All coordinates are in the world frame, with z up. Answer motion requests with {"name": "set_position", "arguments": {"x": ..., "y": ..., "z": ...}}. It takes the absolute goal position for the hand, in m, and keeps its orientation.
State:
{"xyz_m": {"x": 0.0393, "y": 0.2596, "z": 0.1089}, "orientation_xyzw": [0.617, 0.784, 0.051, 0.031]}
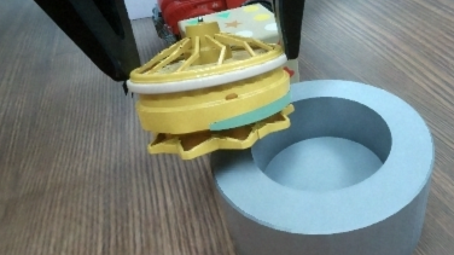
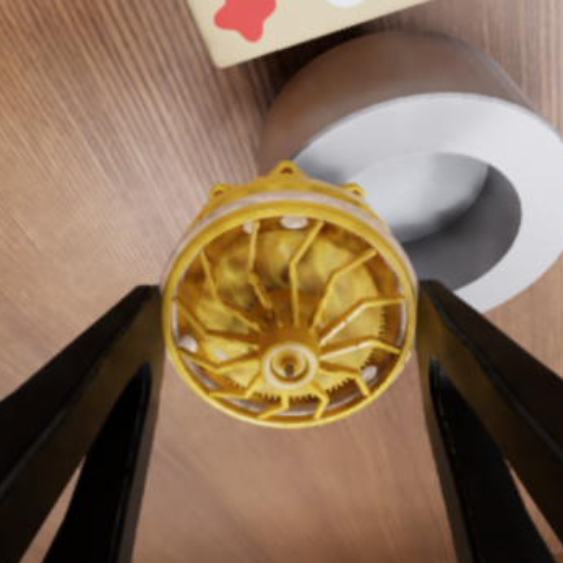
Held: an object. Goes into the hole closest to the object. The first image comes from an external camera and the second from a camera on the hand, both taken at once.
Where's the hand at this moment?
{"x": 0.0393, "y": 0.2596, "z": 0.1089}
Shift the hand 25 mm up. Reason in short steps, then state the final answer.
Now at {"x": 0.0393, "y": 0.2596, "z": 0.1089}
Move by {"x": 0.0000, "y": 0.0000, "z": 0.0250}
x: 0.0393 + 0.0000 = 0.0393
y: 0.2596 + 0.0000 = 0.2596
z: 0.1089 + 0.0250 = 0.1339
So: {"name": "set_position", "arguments": {"x": 0.0393, "y": 0.2596, "z": 0.1339}}
